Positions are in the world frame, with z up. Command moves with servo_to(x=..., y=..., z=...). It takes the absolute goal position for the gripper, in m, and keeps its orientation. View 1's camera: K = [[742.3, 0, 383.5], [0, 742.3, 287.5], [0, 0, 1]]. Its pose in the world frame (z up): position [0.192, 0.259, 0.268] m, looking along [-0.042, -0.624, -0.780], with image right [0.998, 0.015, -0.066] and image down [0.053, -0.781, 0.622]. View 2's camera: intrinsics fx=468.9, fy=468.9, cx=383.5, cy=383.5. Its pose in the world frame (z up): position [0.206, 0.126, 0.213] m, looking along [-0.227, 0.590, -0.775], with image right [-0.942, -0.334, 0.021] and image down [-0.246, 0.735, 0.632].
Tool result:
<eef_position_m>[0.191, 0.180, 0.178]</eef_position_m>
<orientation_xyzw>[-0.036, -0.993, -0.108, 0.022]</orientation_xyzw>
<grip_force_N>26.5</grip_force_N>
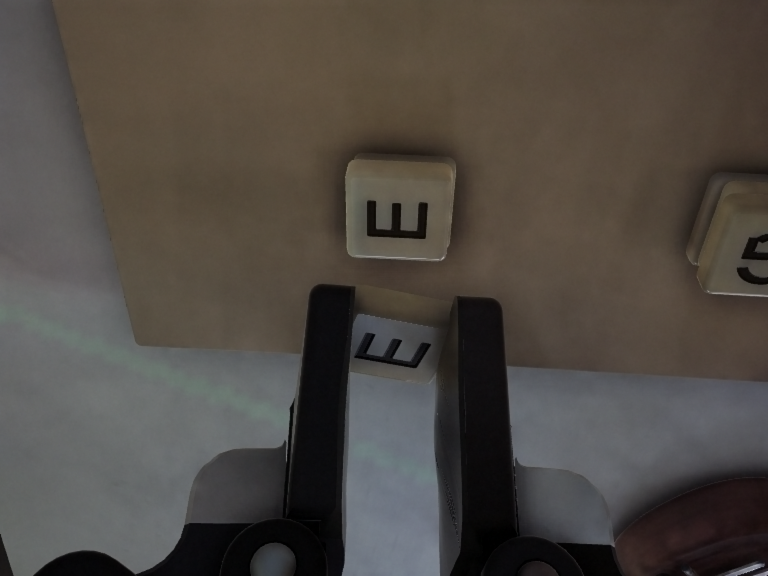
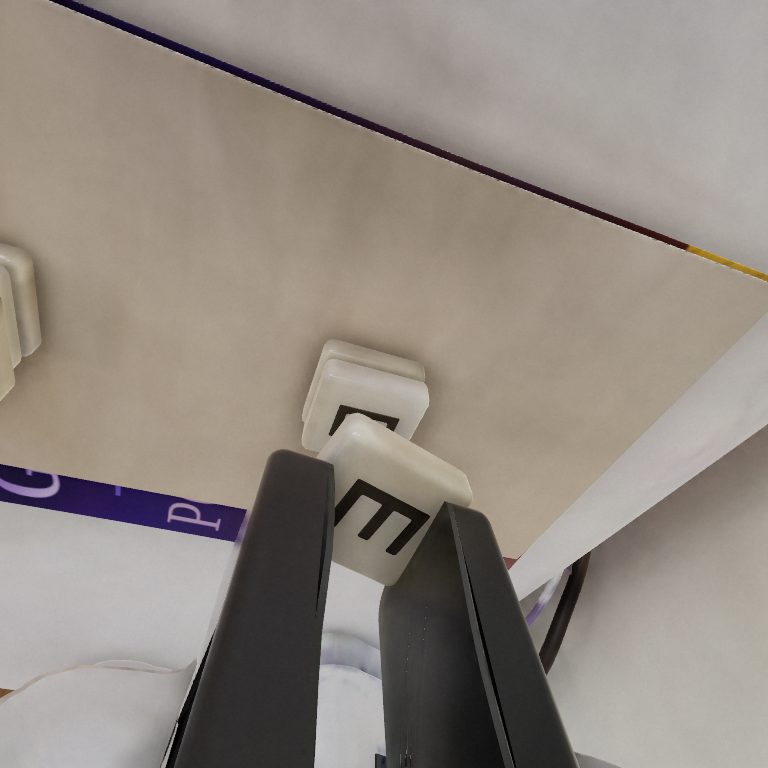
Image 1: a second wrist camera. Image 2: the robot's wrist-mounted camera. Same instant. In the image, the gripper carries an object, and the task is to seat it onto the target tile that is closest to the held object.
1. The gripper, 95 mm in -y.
servo_to(x=0.191, y=0.085, z=0.178)

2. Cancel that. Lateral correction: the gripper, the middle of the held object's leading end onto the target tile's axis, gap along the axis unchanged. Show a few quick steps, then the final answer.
Now at [0.191, 0.180, 0.178]
Move by [-0.001, 0.008, 0.000]
x: 0.191 - 0.001 = 0.190
y: 0.180 + 0.008 = 0.188
z: 0.178 + 0.000 = 0.178
Answer: servo_to(x=0.190, y=0.188, z=0.178)
